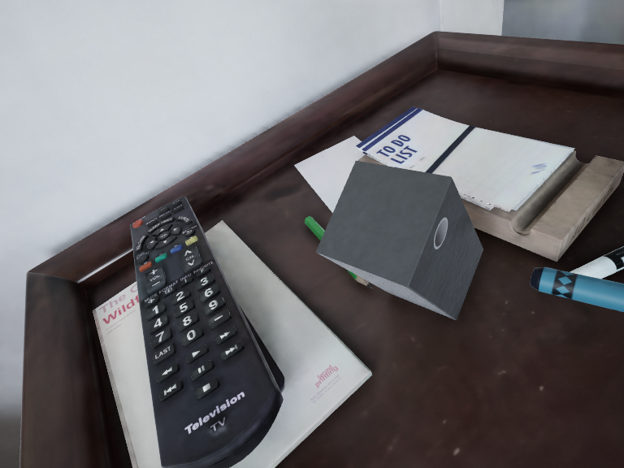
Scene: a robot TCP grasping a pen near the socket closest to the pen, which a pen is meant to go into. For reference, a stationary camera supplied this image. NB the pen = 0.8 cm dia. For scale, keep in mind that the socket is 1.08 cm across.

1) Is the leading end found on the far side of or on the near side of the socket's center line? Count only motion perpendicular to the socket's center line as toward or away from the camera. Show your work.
Leading end at [530, 276], socket at [441, 233]
Gap along the axis ≈ 32.7 mm
Pushed straight in, it lands at [433, 247]
Its miss has a component of 2.5 px to the near side
Scale that way ≈ 0.83 px/mm
Offset = 2.5 / 0.83 = 3.0 mm
Answer: near side

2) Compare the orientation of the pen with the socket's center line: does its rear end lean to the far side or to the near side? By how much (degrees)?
2° to the near side

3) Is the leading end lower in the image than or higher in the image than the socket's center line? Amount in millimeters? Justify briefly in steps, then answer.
Leading end at [530, 276], socket at [441, 233]
Gap along the axis ≈ 32.7 mm
Pushed straight in, it lands at [433, 247]
Its miss has a component of 15.8 px toward the bottom of the picture
Scale that way ≈ 2.63 px/mm
Offset = 15.8 / 2.63 = 6.0 mm
Answer: 6.0 mm lower

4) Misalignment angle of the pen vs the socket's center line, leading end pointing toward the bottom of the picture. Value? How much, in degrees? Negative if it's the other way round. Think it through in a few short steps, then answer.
Leading end at [530, 276]
20 mm back along its center line: [609, 294]
If it were straight, that would be at [608, 299]
The difference has a component of 5.2 px toward the top of the picture
At about 3.45 px/mm, that's 5.2 / 3.45 = 1.5 mm
Its rear end leans asin(1.5 / 20) = 4° that way, so its leading end points toward the bottom of the picture
Answer: +4

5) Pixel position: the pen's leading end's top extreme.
[533, 266]

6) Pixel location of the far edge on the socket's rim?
[445, 234]

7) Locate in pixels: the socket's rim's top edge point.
[445, 219]

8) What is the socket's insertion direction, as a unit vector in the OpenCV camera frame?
[-0.76, -0.26, 0.59]

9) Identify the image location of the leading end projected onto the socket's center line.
[537, 259]
